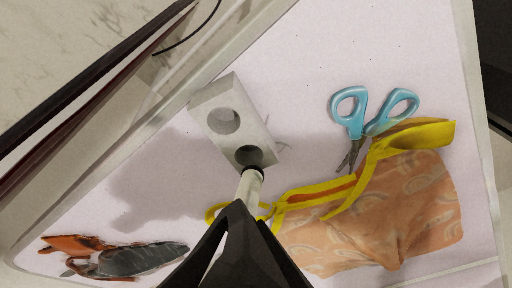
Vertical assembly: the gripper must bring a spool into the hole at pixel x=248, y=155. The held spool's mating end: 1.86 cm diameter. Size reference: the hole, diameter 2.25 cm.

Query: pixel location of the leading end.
(253, 174)
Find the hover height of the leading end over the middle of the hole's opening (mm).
5.4 mm
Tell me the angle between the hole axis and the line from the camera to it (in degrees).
43°
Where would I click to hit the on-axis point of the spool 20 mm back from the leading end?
(249, 191)
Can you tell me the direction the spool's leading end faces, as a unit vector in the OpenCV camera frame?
[0.12, -0.48, 0.87]
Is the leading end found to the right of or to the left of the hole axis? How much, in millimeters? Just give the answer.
Right, 2.3 mm
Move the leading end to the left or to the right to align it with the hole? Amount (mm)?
Left, 2.3 mm
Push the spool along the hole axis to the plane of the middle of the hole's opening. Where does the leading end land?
(252, 169)
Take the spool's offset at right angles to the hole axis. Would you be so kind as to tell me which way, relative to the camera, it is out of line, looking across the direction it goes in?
Away from the camera
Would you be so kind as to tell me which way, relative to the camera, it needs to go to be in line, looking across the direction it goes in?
Toward the camera
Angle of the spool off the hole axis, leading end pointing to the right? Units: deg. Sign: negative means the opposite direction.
10
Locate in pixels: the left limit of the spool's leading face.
(241, 173)
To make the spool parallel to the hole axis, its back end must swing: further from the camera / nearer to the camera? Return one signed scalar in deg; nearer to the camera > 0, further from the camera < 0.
-11
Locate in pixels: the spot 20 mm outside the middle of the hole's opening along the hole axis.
(249, 175)
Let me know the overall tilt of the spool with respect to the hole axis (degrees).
15°
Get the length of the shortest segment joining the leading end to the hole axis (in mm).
15.2 mm
